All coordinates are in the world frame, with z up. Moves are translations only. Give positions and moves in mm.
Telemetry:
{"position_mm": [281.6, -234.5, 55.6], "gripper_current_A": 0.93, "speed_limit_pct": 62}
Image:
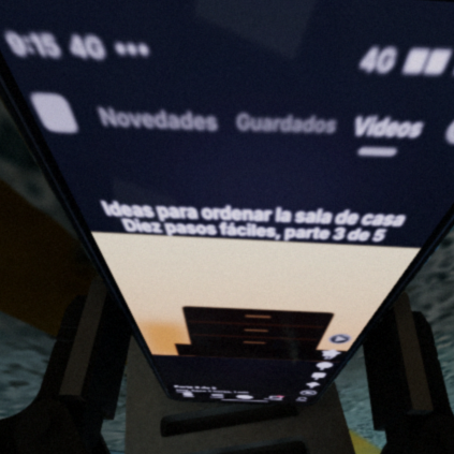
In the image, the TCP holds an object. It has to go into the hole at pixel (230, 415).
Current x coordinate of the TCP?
281.6
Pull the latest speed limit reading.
62%
